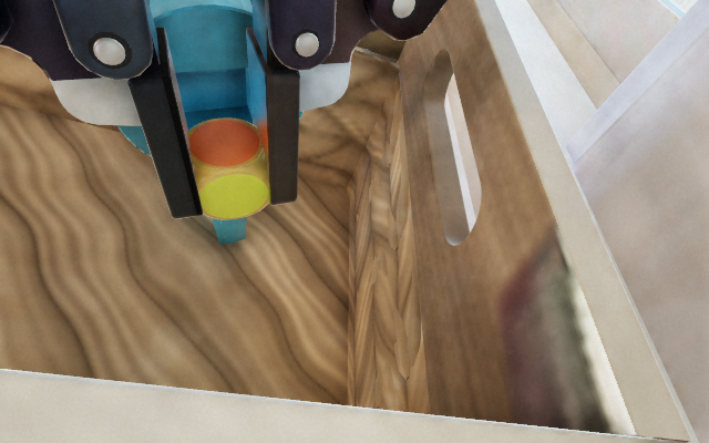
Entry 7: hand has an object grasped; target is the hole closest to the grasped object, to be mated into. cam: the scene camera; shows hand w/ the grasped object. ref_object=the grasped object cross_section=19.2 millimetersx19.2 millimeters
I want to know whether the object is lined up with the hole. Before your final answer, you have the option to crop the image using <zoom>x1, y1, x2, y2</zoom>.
<zoom>90, 0, 320, 230</zoom>
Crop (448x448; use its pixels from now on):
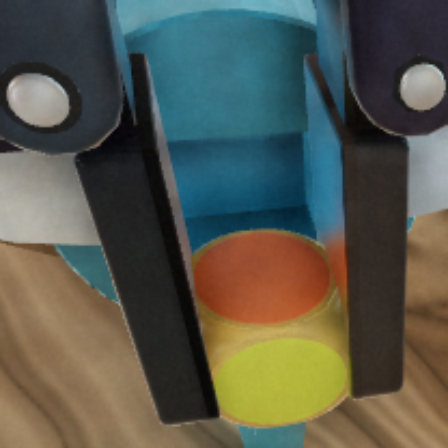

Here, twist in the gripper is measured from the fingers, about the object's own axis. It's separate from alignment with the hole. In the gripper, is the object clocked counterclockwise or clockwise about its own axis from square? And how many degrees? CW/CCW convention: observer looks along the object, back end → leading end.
0°

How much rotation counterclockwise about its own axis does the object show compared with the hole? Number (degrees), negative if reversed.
1

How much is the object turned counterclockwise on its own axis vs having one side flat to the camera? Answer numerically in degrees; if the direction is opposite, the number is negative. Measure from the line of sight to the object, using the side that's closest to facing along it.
-4

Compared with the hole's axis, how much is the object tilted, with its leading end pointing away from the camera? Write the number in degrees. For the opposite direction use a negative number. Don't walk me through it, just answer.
0

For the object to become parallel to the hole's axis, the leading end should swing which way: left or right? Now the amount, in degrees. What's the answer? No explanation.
Left, 3°

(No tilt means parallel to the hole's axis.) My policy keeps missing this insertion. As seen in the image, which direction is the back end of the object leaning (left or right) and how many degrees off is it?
Left, 3 degrees

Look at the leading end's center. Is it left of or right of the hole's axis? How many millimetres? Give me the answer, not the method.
Left, 2.2 mm

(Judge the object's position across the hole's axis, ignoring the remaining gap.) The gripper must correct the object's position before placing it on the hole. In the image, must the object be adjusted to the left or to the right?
To the right

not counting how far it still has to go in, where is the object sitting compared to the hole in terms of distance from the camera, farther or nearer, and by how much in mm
nearer, 1.1 mm
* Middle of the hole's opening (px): [249, 200]
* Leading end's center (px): [259, 280]
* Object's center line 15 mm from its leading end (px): [276, 359]
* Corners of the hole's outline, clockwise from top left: [160, 141], [319, 130], [322, 247], [184, 264]
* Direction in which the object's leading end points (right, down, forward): [-0.32, -0.78, 0.53]

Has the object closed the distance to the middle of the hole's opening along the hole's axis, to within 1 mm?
No
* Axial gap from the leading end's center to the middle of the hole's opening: 18.9 mm
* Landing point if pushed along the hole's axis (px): [232, 197]
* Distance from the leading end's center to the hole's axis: 2.5 mm
